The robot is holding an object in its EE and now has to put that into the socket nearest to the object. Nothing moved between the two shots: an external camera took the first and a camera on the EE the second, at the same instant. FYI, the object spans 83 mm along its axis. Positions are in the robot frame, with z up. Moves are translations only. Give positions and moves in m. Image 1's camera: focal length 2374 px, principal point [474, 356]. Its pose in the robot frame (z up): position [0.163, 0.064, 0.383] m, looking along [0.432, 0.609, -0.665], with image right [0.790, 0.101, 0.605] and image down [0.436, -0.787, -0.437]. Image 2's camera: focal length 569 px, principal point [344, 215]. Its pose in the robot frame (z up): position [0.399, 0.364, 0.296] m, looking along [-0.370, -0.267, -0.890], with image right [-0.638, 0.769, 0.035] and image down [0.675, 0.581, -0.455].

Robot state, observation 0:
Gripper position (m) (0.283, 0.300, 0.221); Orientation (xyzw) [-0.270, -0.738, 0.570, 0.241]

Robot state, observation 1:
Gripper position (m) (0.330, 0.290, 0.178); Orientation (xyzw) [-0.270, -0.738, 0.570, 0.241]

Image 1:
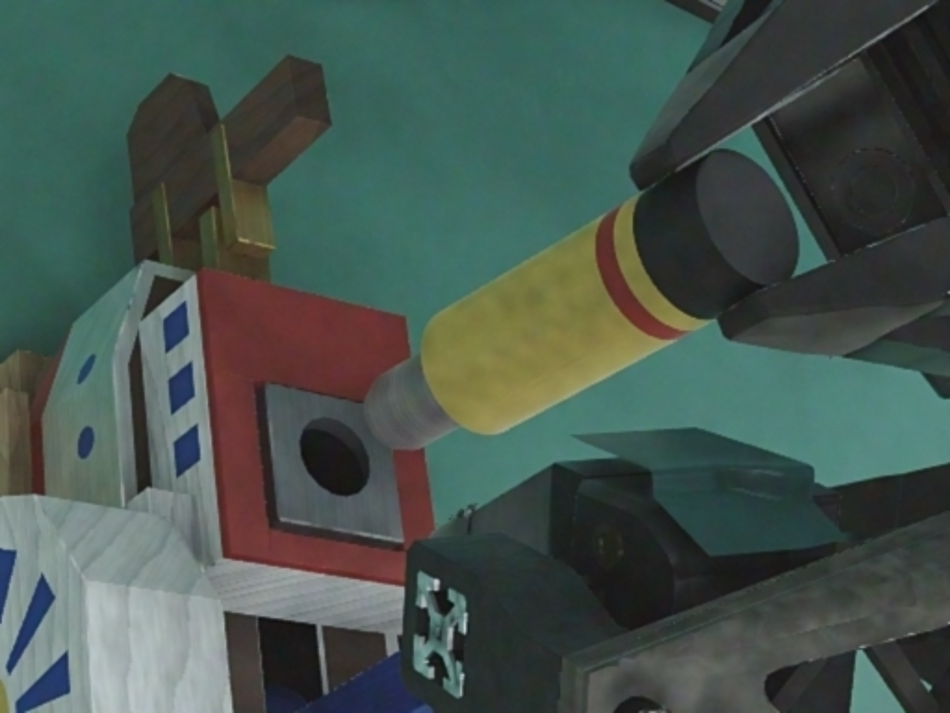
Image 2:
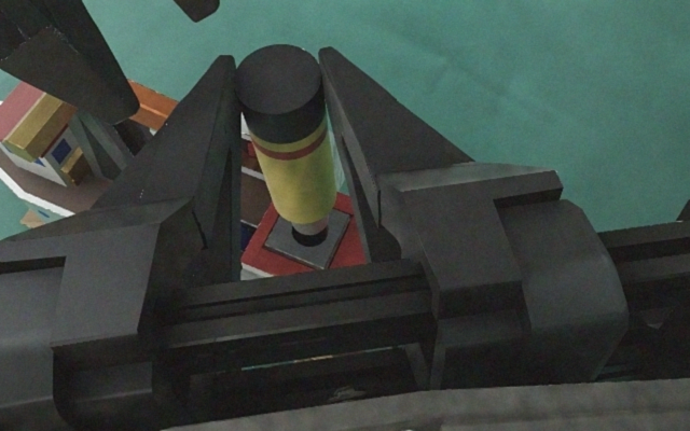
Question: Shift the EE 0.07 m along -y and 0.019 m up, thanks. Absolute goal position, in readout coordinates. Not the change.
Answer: (0.330, 0.220, 0.197)
